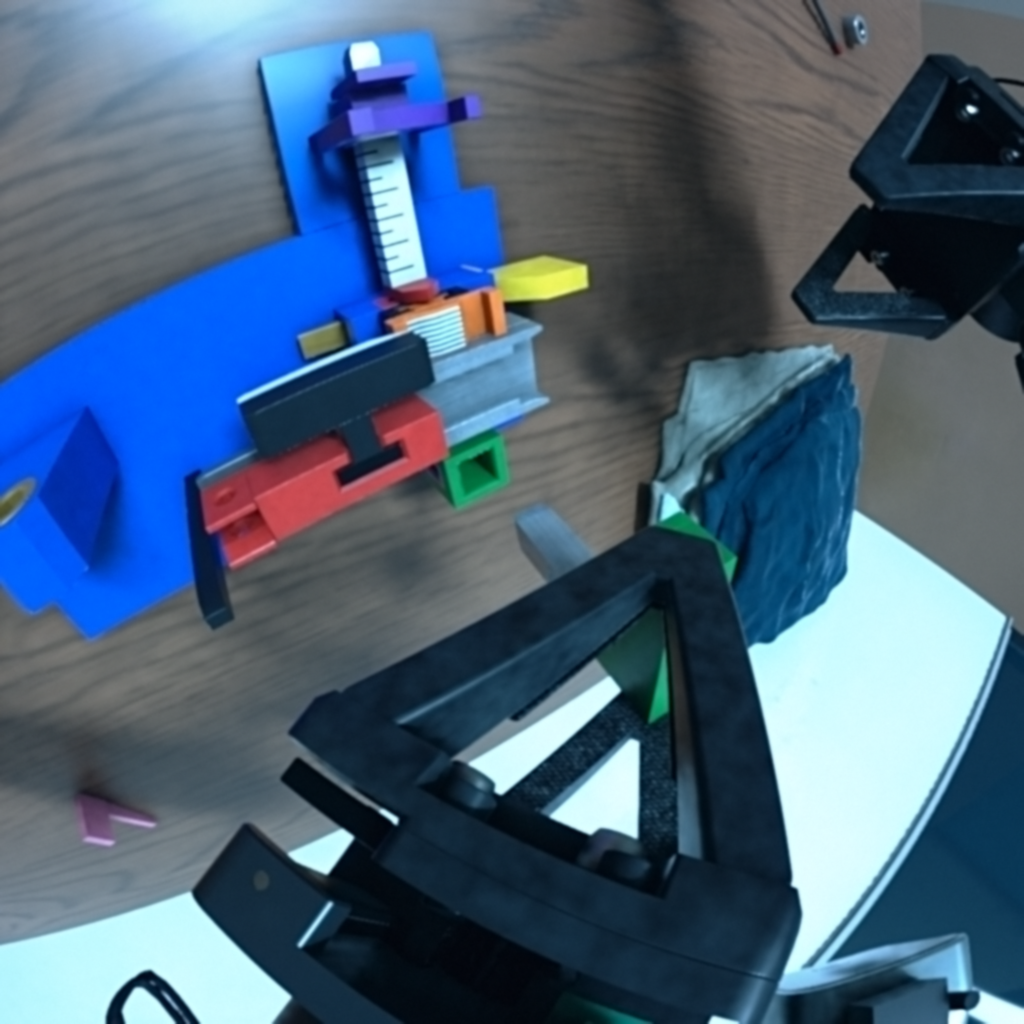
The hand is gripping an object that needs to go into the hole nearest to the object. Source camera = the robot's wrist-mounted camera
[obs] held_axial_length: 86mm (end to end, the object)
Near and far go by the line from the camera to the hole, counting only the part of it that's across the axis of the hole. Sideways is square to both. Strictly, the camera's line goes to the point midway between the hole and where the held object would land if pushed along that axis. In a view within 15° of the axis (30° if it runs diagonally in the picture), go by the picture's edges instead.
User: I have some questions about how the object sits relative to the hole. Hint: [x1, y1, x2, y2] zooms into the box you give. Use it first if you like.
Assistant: [420, 390, 610, 580]
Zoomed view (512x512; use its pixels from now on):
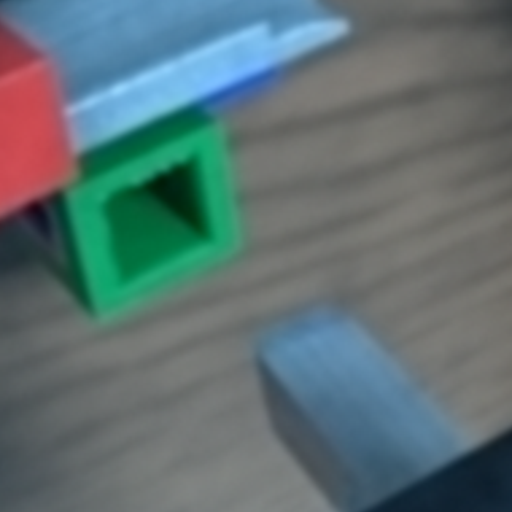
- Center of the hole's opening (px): (158, 223)
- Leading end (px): (290, 351)
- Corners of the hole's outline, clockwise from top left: (99, 202), (197, 155), (212, 243), (120, 290)
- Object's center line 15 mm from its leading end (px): (345, 415)
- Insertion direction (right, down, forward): [-0.55, -0.50, 0.67]
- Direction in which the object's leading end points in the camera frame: [-0.46, -0.55, 0.70]
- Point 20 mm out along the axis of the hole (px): (232, 289)
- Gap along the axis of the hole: 27.4 mm
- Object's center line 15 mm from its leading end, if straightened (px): (355, 410)
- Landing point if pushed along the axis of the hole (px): (186, 258)
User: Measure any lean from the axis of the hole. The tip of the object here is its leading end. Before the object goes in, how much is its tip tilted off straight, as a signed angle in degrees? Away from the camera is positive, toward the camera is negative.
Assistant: +3.1°
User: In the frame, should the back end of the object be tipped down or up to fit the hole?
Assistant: up
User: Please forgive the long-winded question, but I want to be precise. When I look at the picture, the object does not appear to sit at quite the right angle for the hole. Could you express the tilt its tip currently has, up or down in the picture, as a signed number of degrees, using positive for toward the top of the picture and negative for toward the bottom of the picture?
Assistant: +5.3°
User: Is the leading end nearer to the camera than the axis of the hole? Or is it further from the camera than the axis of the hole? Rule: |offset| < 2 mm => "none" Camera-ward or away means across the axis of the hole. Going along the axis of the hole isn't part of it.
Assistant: Further
